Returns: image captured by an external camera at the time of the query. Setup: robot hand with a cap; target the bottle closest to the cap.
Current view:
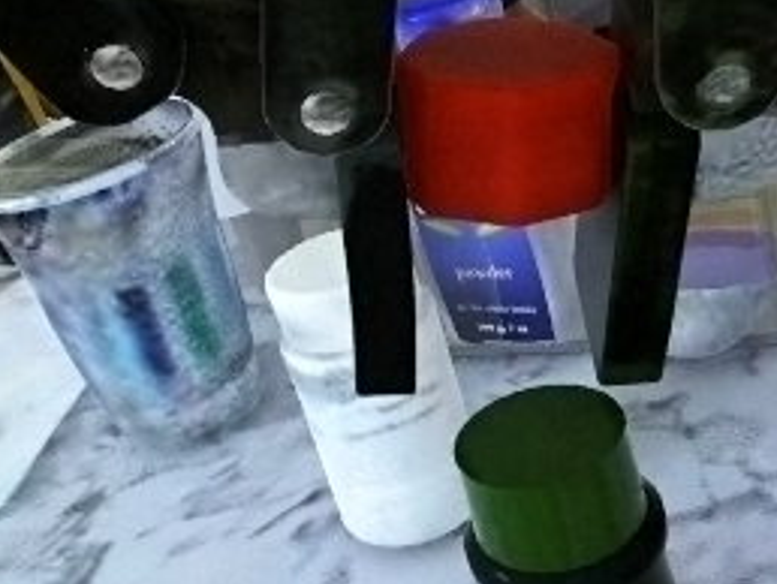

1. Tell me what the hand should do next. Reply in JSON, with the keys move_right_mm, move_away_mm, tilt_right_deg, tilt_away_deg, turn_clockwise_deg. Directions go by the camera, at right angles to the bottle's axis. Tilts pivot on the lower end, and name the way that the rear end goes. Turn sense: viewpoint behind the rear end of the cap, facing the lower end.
{"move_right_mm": -4.0, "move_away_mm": -4.7, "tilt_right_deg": -13, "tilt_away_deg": 3, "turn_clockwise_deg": 0}
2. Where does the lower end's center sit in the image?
(505, 177)
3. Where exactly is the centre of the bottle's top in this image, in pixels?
(537, 433)
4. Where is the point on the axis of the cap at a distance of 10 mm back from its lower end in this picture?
(504, 90)
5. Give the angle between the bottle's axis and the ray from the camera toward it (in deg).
56 degrees
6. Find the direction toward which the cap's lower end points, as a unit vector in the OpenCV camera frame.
[0.06, 0.89, 0.45]
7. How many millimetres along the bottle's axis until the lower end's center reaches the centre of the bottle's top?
29.8 mm
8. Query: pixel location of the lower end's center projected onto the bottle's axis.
(473, 203)
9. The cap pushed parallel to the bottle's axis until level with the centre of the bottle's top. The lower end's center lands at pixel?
(565, 403)
